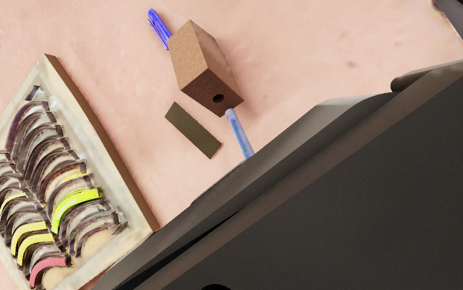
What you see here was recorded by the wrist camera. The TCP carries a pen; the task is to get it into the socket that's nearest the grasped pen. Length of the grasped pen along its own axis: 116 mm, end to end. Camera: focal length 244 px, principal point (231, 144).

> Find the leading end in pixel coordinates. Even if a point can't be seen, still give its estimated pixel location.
(229, 112)
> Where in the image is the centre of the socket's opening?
(218, 98)
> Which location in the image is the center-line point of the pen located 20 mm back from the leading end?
(238, 130)
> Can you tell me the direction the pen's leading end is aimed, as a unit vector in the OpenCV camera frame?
[-0.29, -0.69, 0.66]
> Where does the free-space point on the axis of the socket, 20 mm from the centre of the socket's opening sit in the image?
(226, 120)
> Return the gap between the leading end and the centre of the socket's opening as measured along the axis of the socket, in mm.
5.5
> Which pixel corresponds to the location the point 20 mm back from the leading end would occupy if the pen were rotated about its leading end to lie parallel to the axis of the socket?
(238, 134)
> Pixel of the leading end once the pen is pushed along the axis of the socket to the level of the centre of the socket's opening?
(227, 107)
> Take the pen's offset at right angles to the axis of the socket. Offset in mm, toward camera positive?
-12.7 mm
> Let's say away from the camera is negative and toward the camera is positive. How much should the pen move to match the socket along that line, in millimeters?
+12.7 mm
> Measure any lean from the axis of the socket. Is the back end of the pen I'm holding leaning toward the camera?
Yes.
